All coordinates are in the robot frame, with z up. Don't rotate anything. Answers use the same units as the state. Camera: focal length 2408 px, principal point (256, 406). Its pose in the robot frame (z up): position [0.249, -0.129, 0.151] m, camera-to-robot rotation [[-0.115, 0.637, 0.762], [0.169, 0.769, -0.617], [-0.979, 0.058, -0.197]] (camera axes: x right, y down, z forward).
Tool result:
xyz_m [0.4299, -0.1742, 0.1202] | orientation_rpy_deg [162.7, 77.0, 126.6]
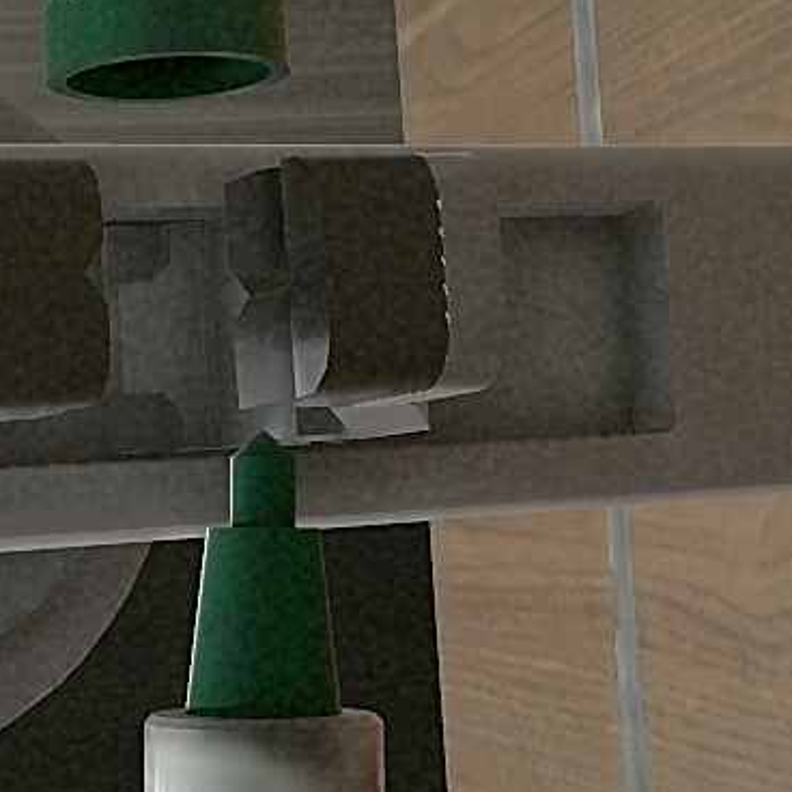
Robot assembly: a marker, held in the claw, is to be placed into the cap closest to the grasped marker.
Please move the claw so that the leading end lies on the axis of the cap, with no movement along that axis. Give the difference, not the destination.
[0.0023, -0.0017, 0.0047]
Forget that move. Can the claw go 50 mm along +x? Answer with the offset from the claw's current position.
[0.0500, 0.0000, 0.0000]
